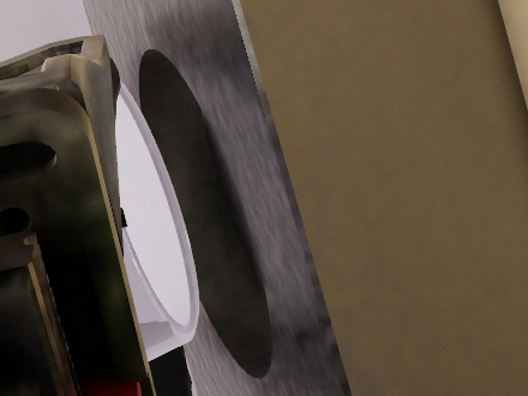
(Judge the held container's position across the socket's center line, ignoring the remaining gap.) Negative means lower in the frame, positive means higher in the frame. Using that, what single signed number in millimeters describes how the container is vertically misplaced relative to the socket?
+5.1 mm
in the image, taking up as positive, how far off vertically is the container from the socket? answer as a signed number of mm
+5.1 mm
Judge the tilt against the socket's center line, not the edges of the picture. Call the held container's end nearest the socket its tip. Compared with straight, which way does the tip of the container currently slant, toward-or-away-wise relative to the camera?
Away from the camera
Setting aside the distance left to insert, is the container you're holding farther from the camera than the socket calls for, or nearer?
Farther
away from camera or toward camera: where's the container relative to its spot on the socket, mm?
away from camera, 20.9 mm
